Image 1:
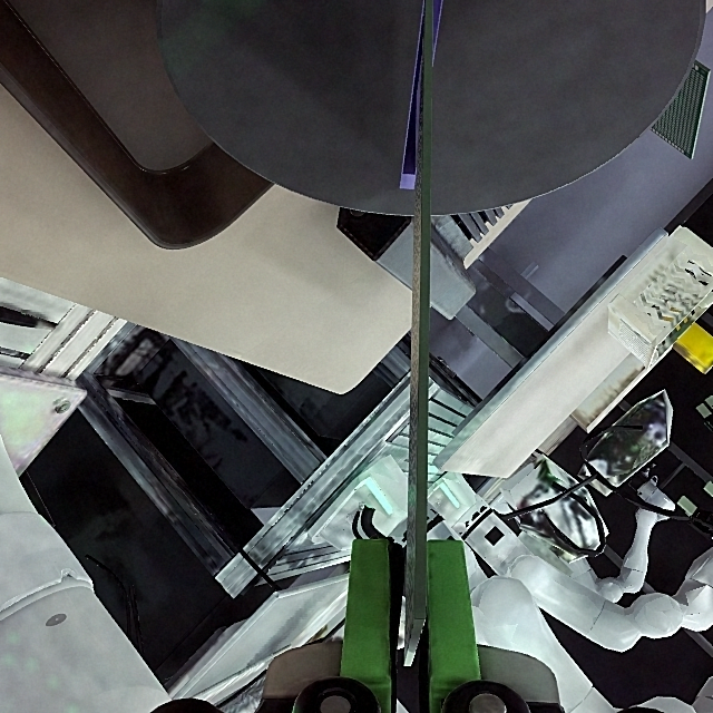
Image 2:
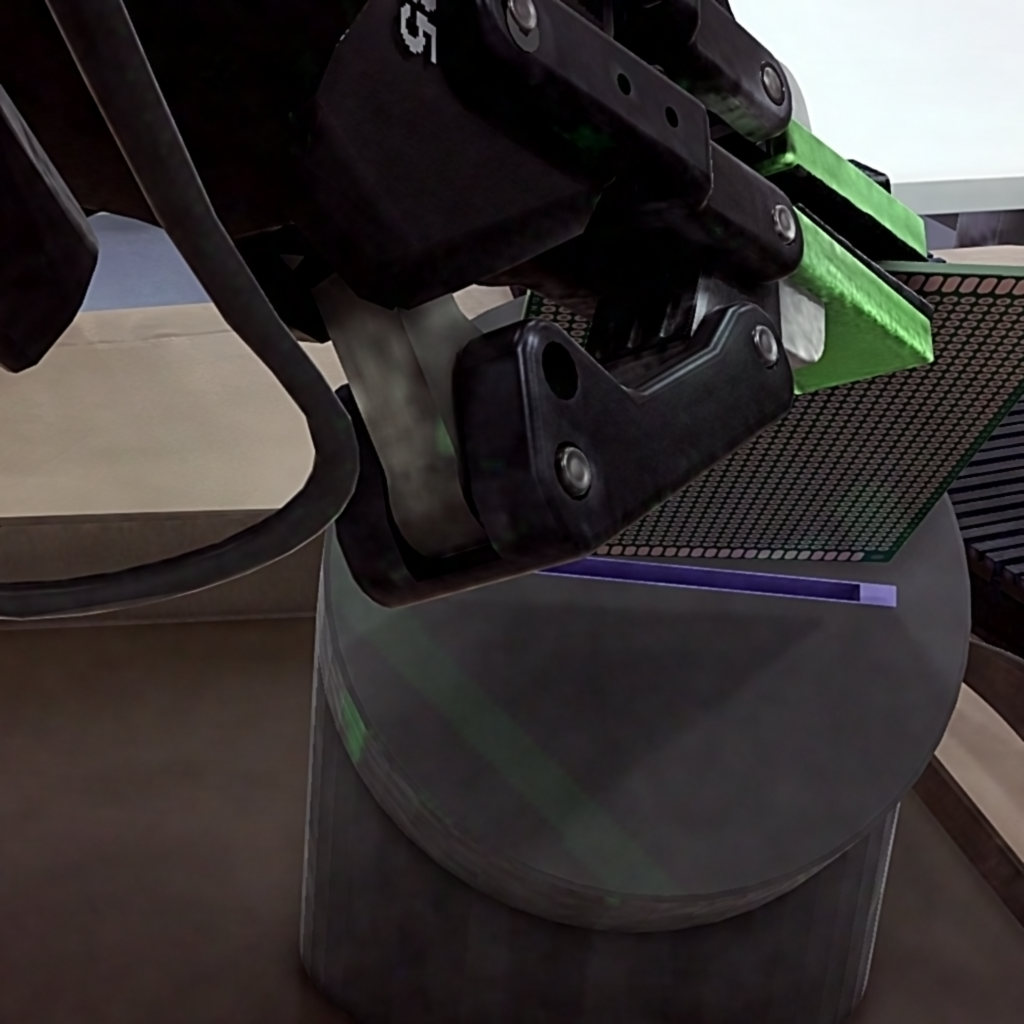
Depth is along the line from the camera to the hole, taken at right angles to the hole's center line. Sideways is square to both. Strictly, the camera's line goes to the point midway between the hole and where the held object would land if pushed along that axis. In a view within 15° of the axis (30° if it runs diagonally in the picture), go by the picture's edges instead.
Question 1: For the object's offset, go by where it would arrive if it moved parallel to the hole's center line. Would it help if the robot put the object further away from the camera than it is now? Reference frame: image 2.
No
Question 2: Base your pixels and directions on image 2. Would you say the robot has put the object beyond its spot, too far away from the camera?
Yes
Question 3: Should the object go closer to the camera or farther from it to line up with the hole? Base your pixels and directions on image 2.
Closer
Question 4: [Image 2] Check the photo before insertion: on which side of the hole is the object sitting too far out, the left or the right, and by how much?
The right, 3 mm
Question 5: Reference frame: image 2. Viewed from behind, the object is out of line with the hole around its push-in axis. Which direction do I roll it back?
Clockwise
